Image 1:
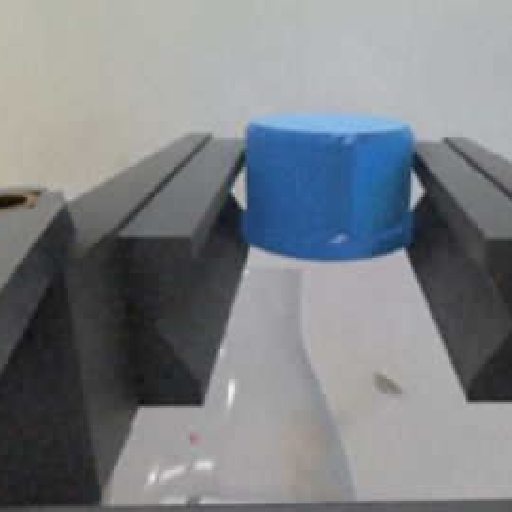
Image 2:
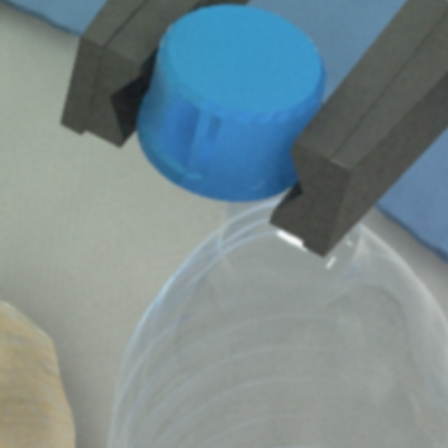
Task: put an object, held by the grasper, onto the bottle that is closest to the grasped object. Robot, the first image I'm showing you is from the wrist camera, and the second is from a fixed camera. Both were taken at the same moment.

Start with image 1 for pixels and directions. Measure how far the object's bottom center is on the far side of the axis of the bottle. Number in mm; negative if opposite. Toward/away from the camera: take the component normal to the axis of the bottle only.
-7
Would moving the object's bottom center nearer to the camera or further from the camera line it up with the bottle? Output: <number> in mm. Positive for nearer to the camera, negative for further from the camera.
-7
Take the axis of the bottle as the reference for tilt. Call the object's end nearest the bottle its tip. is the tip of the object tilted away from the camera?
yes
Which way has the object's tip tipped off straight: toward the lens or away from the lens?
Away from the lens, by 19°.
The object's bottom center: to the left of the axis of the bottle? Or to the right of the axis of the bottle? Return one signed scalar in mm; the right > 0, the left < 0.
17
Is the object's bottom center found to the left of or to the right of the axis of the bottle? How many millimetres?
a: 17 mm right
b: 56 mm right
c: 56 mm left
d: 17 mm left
a
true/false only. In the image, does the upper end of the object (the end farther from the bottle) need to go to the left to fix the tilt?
false
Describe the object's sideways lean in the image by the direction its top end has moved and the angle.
Left, 4°
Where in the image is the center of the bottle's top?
(238, 266)
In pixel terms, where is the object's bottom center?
(327, 230)
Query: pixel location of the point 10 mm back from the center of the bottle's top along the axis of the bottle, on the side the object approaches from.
(242, 217)
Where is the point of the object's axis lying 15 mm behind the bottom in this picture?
(329, 153)
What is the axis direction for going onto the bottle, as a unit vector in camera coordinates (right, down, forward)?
[-0.07, 1.00, -0.01]
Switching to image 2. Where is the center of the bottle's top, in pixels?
(290, 225)
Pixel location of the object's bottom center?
(223, 138)
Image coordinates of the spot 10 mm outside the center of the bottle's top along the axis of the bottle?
(289, 199)
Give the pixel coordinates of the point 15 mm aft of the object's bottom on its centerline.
(239, 80)
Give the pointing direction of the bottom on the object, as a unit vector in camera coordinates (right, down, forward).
[-0.23, 0.69, 0.69]
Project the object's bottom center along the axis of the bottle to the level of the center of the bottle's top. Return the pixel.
(225, 162)
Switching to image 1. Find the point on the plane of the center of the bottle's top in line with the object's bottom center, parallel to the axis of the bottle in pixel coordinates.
(324, 274)
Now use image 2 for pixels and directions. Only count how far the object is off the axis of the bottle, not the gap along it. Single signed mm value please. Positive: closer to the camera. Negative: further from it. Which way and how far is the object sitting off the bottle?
-14
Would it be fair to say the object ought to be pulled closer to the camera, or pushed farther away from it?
pulled
